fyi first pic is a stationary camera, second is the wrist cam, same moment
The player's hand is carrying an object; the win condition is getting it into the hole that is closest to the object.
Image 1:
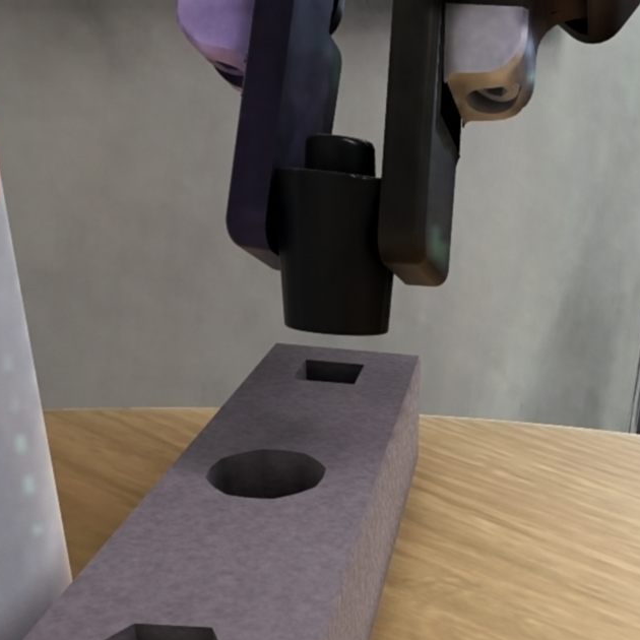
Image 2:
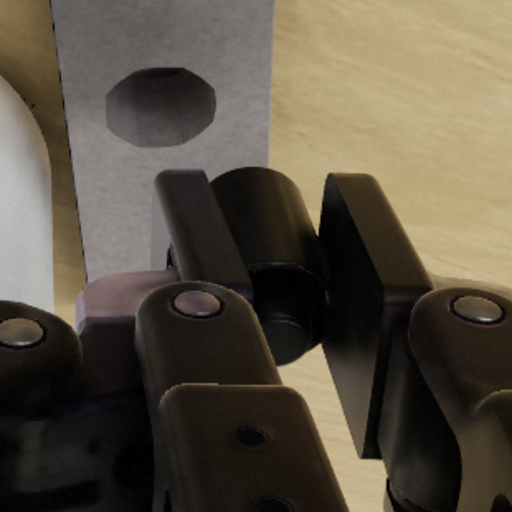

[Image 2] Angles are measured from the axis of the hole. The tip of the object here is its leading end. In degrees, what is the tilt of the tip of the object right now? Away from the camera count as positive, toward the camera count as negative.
+11°
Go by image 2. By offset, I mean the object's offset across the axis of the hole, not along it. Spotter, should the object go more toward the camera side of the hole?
No
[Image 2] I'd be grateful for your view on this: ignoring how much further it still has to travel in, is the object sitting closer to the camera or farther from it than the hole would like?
closer
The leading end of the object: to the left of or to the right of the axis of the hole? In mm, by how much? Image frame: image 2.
Right, 11.3 mm
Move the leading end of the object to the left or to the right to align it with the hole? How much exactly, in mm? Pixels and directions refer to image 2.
Left, 11.3 mm
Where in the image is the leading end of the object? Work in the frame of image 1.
(337, 329)
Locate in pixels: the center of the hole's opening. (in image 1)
(267, 472)
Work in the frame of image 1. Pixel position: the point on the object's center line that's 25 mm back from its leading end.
(340, 159)
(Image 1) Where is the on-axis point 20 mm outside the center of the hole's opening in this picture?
(260, 356)
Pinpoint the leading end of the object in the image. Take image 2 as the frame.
(248, 208)
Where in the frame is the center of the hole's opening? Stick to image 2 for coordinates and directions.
(159, 108)
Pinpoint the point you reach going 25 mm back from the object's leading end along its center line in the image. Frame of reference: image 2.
(271, 327)
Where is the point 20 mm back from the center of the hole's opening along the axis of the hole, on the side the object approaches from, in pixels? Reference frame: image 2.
(169, 201)
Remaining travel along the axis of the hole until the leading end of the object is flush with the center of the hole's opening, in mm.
24.7 mm
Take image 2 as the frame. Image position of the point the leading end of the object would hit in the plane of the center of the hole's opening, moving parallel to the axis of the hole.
(229, 91)
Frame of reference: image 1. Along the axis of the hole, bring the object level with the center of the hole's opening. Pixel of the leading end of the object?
(339, 471)
